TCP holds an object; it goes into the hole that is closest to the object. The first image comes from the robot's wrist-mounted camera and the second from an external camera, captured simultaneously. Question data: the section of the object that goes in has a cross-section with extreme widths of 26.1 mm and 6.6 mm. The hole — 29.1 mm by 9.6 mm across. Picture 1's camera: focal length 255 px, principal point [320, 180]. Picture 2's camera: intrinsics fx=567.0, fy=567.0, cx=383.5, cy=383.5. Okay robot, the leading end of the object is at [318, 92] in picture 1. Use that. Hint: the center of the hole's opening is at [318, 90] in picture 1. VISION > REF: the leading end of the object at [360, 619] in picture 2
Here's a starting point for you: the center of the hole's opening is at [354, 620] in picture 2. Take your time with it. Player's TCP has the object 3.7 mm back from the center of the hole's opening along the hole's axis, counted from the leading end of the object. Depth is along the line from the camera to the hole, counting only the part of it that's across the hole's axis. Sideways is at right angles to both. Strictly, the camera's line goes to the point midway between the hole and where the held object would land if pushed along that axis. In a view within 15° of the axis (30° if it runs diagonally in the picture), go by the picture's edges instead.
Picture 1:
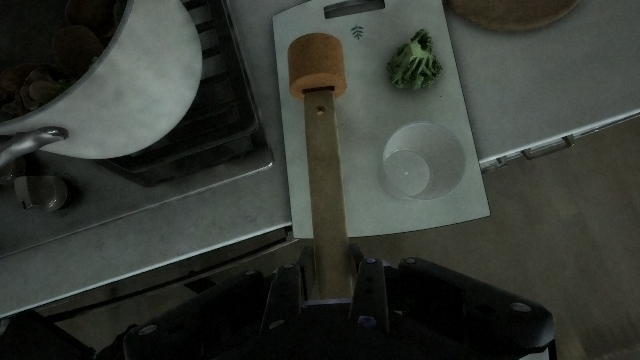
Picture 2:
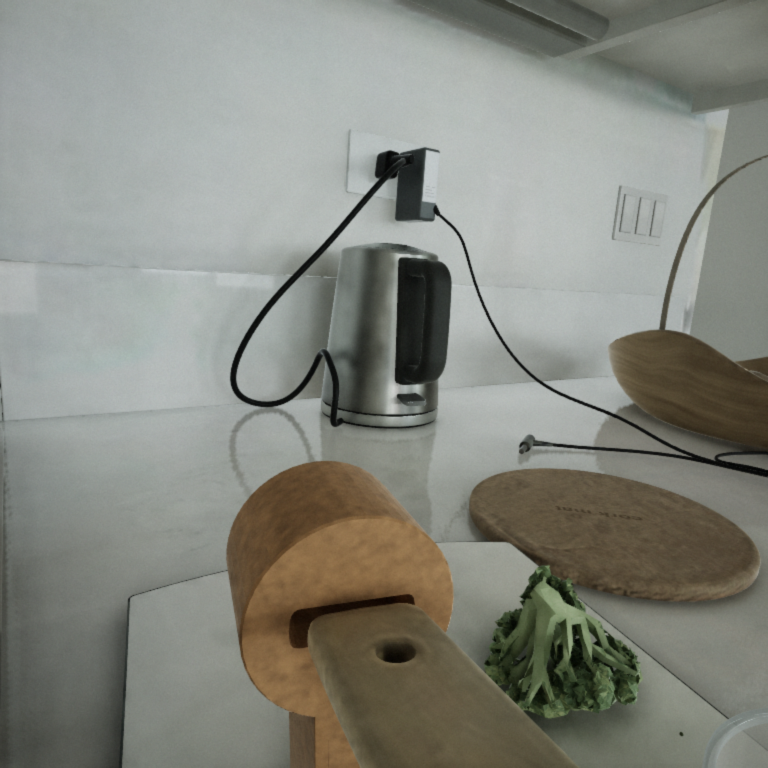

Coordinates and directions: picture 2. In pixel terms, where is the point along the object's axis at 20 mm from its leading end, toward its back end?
[395, 668]
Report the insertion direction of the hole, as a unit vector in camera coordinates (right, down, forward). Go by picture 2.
[-0.33, -0.21, 0.92]
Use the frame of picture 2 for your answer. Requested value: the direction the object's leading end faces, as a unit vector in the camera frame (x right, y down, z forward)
[-0.35, -0.06, 0.93]
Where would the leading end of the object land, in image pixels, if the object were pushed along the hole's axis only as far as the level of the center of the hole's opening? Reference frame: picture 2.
[355, 609]
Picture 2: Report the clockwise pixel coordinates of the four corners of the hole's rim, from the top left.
[289, 610], [416, 592], [412, 629], [288, 650]
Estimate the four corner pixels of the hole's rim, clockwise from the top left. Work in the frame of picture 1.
[300, 89], [334, 85], [335, 91], [302, 94]
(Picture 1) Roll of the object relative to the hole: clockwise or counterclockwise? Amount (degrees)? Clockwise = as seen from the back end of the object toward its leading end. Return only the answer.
0°
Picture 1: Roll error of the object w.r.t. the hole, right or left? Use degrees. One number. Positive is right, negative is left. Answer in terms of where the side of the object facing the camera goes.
0
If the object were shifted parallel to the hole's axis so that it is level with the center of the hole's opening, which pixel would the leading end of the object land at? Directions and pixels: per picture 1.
[318, 88]
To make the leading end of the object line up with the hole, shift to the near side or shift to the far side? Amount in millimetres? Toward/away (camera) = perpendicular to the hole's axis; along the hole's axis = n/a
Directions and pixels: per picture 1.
2.7 mm to the far side
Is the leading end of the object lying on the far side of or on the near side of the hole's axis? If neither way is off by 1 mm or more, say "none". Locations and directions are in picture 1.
Near side
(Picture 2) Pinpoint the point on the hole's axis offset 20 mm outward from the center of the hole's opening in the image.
[384, 683]
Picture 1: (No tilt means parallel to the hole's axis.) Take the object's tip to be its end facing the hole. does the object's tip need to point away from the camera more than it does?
no
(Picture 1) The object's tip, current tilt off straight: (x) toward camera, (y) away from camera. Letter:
y
